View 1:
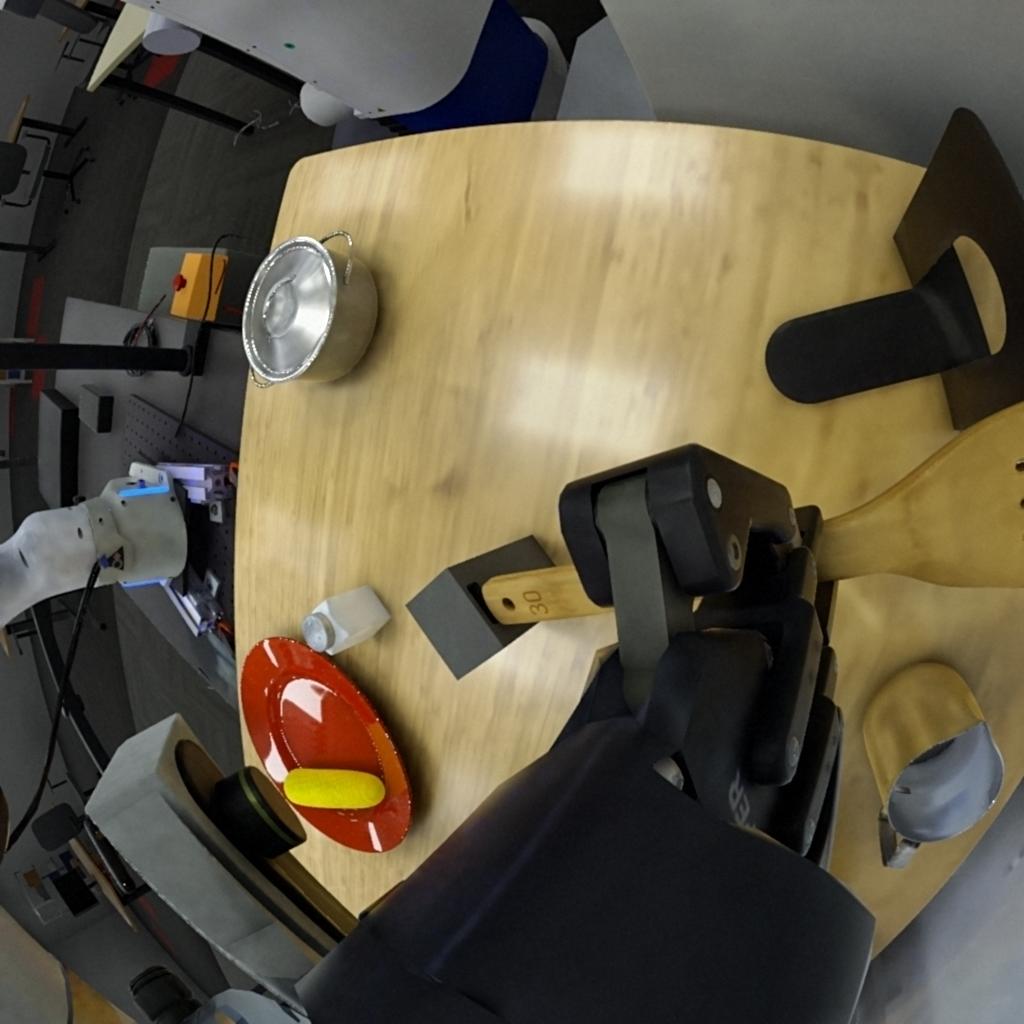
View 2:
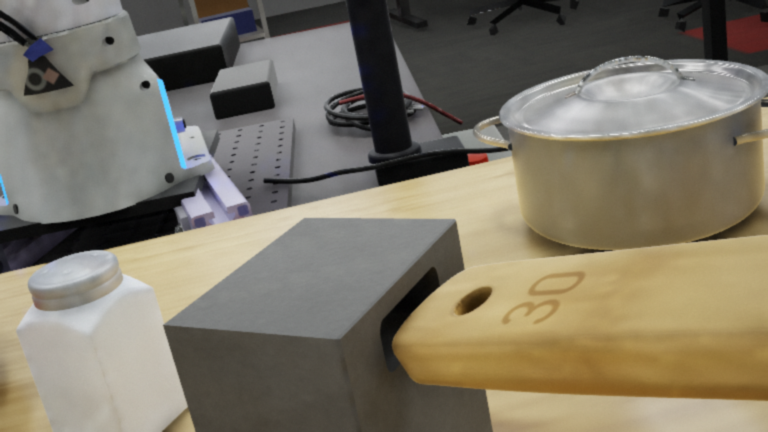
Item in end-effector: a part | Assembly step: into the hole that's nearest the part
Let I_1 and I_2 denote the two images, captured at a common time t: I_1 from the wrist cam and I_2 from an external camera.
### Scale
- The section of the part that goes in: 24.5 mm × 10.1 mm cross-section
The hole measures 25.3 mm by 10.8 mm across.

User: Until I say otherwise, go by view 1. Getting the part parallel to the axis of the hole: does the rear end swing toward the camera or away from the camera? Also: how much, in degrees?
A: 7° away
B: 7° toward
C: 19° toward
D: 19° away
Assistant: D
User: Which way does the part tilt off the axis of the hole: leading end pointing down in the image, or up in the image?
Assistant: up
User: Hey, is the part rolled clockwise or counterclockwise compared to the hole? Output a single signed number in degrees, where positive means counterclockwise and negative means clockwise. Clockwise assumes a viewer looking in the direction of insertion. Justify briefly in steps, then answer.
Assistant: Across its leading end, its midline runs from x=484, y=589 to x=498, y=614
Matched to the hole, that would run from x=486, y=587 to x=496, y=615
So it's rolled about 11° counterclockwise
So: 11
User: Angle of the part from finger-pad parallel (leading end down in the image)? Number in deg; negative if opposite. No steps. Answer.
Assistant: 1
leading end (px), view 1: x=491, y=601
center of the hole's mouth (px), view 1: x=484, y=602
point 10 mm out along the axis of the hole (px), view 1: x=497, y=592
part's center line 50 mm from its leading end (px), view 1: x=565, y=591
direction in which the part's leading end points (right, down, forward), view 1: [-0.69, 0.21, 0.69]
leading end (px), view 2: x=427, y=324
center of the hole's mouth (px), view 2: x=413, y=317
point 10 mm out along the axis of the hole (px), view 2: x=461, y=320
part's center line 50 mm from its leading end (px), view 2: x=638, y=323
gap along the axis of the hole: 3.8 mm
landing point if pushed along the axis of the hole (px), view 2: x=409, y=322
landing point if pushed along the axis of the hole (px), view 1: x=486, y=605
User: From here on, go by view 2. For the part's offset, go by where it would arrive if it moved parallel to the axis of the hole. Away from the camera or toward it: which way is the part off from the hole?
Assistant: toward
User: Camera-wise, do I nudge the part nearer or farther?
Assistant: farther
